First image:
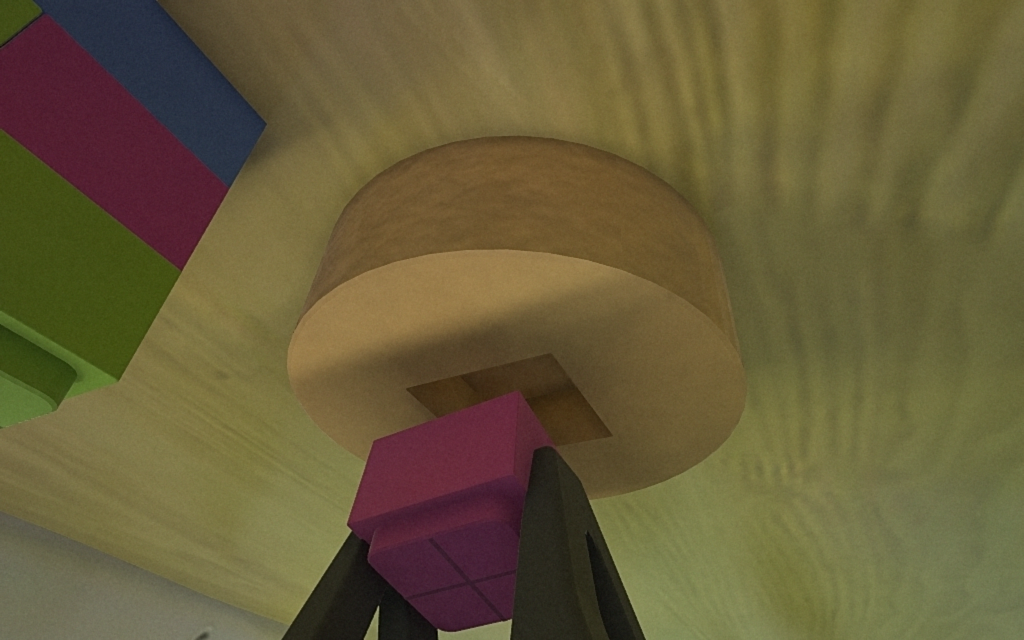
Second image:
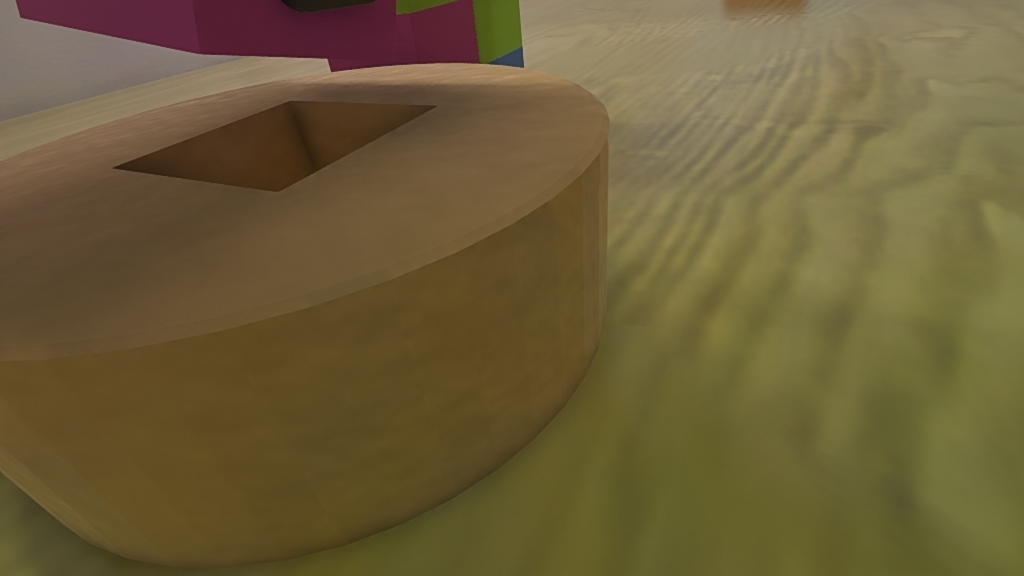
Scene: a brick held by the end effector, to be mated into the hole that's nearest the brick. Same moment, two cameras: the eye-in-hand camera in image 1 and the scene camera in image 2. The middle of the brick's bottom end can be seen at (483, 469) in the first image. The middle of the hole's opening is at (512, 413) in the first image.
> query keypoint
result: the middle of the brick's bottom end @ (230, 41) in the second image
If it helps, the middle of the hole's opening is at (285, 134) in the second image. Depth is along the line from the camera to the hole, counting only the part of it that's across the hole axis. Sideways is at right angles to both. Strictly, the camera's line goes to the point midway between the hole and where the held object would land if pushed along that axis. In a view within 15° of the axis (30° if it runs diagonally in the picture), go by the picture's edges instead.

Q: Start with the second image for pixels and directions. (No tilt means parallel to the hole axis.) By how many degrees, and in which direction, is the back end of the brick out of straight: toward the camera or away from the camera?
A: 2°, away from the camera

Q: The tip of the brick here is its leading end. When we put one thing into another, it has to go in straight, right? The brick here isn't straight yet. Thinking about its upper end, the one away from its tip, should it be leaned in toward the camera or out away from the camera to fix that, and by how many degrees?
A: In toward the camera, 2 degrees.

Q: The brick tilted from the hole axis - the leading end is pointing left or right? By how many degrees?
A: Left, 15 degrees

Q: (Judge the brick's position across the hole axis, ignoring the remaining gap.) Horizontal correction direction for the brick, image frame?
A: right

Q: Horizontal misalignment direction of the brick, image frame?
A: left

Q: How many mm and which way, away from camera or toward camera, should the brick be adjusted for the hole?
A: 4.7 mm toward the camera.

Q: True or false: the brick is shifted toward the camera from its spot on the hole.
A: False
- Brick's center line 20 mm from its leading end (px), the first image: (472, 559)
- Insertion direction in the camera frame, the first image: [0.07, -0.77, 0.64]
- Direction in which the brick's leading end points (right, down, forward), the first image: [0.05, -0.57, 0.82]
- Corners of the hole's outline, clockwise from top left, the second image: (110, 168), (290, 100), (438, 105), (278, 192)
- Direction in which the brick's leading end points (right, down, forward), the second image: [-0.13, 0.88, 0.45]
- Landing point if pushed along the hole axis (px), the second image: (264, 131)
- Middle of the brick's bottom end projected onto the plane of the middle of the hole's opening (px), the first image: (488, 416)

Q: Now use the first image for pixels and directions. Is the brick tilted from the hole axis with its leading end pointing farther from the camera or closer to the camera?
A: Farther

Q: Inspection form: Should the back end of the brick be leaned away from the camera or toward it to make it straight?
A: The back end should be leaned 15° away from the camera.
